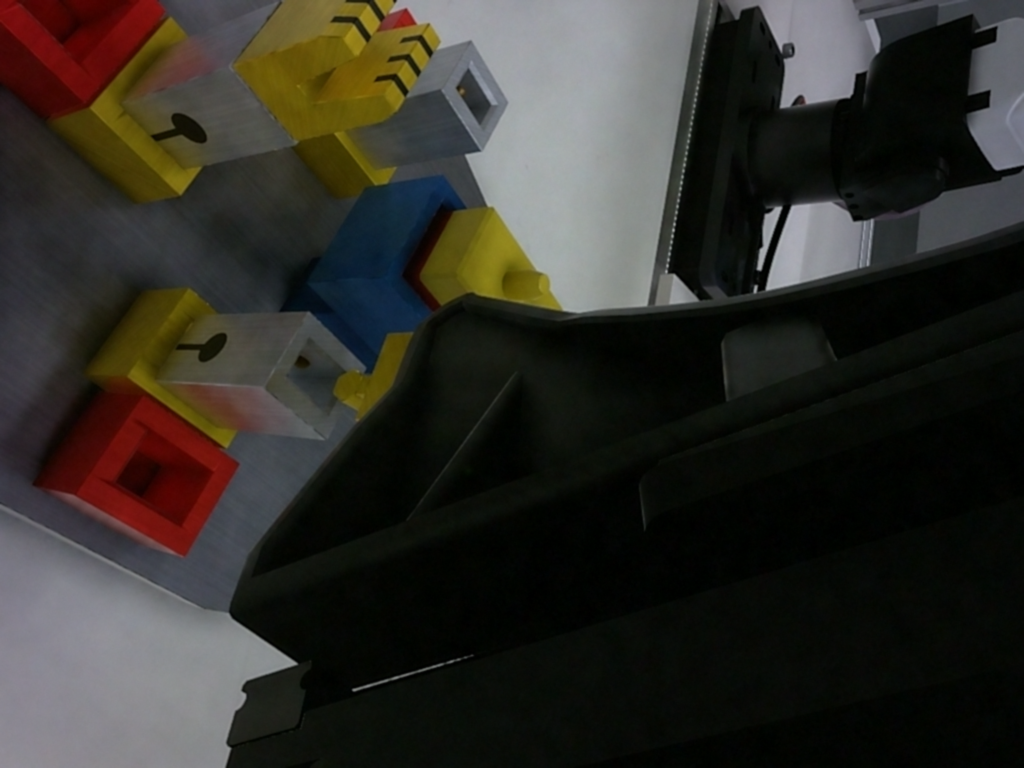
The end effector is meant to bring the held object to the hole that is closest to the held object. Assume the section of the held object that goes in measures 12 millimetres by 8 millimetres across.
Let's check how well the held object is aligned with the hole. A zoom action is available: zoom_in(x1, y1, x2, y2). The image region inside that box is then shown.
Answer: zoom_in(240, 270, 450, 480)
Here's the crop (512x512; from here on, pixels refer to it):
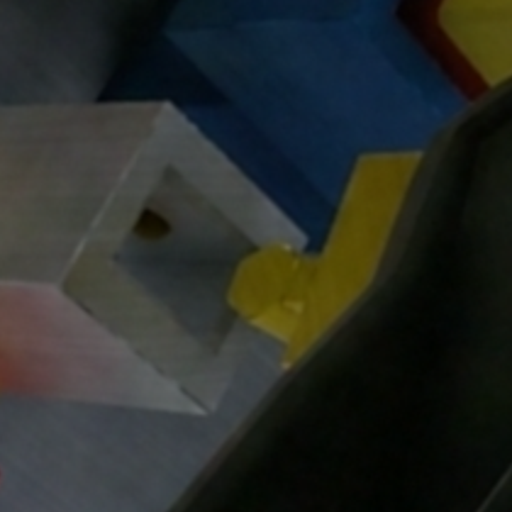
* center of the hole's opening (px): (191, 260)
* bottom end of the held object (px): (279, 304)
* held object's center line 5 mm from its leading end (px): (311, 306)
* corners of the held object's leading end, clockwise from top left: (242, 253), (334, 304), (316, 354), (221, 305)
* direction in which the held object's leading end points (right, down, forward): [-0.73, -0.01, 0.68]
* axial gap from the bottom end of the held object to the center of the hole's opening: 3 mm
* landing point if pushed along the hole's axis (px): (256, 303)

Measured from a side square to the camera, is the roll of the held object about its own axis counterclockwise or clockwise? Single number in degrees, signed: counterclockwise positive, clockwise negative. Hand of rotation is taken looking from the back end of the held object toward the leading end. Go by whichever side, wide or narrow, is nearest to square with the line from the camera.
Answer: -22

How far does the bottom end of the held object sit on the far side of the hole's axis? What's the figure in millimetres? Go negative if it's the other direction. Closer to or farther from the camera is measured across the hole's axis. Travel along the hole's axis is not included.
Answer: +8

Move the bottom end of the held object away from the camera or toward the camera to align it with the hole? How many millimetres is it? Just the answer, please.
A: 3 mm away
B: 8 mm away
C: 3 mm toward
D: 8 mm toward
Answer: D

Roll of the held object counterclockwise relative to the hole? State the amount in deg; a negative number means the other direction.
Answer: +11

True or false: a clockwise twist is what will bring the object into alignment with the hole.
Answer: True

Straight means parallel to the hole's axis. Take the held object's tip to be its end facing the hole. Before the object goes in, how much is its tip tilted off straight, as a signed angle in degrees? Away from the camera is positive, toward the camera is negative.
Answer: +7°

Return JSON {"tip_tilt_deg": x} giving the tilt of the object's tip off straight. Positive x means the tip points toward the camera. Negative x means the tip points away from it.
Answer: {"tip_tilt_deg": -7}

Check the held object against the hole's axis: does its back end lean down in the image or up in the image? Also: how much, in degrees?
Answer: up, 1°
